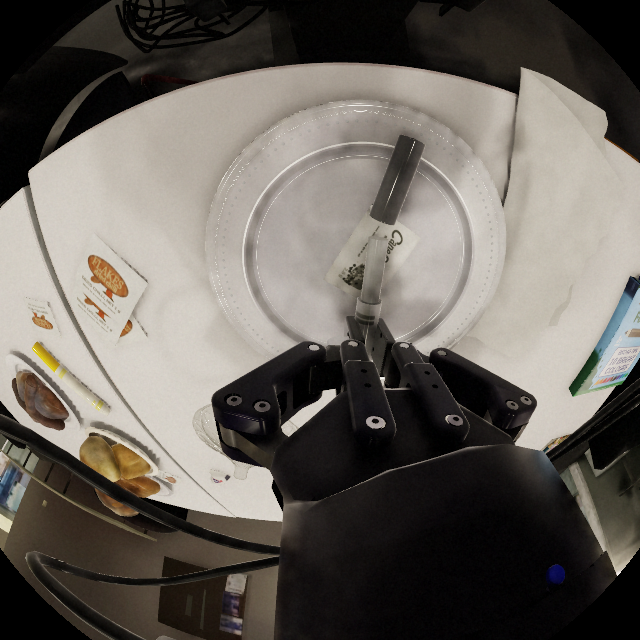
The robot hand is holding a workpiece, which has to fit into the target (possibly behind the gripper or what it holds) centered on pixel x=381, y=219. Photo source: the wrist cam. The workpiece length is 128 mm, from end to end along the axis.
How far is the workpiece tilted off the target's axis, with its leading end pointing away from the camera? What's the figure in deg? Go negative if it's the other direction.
5

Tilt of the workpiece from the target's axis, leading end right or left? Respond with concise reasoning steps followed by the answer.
Leading end at (378, 238)
50 mm back along its center line: (366, 320)
If it were straight, that would be at (348, 311)
The difference has a component of 20.0 px right
At about 1.64 px/mm, that's 20.0 / 1.64 = 12.2 mm
Its tail end leans asin(12.2 / 50) = 14° that way, so its leading end points left
Final answer: Left
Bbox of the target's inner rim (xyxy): [369, 214, 394, 225]
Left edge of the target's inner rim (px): (369, 214)
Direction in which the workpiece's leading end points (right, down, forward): [0.06, -0.88, -0.48]
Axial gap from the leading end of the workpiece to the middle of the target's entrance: 10.0 mm
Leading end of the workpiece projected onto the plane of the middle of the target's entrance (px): (385, 221)
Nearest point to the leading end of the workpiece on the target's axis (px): (375, 236)
